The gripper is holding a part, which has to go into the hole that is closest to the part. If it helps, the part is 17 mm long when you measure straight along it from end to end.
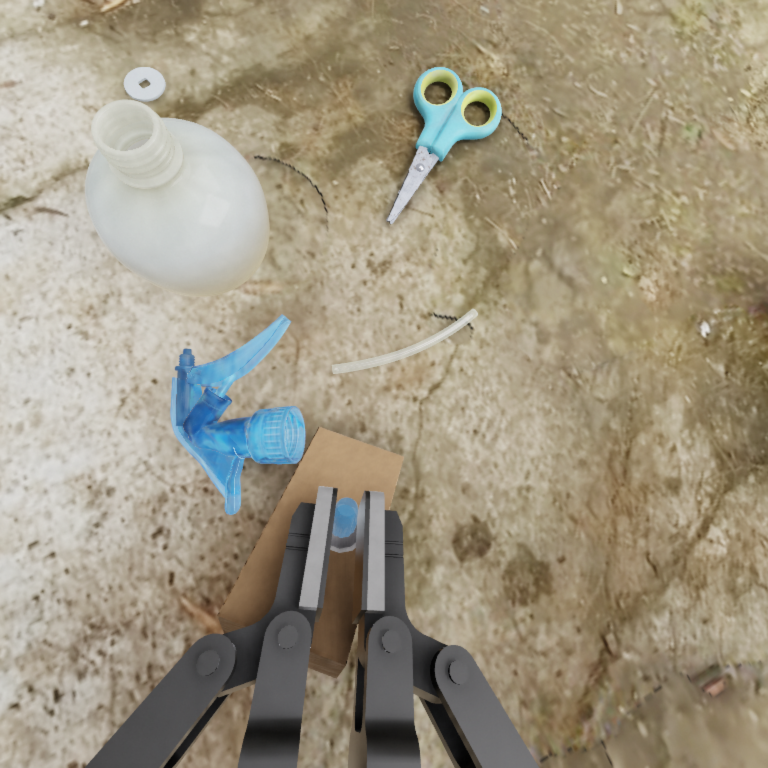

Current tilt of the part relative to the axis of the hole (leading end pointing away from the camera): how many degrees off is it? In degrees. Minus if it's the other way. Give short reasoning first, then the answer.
Leading end at (342, 524)
10 mm back along its center line: (345, 514)
If it were straight, that would be at (345, 512)
The difference has a component of 1.5 px towards the camera
At about 2.45 px/mm, that's 1.5 / 2.45 = 0.6 mm
Its tail end leans asin(0.6 / 10) = 3° that way, so its leading end points away from the camera
Answer: 3
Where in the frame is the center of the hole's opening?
(341, 527)
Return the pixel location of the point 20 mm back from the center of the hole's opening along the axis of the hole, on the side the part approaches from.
(348, 503)
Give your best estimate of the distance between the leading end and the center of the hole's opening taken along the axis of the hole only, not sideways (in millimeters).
3.3
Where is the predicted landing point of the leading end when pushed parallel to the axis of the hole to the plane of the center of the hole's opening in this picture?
(341, 527)
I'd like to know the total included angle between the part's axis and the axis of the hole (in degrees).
4
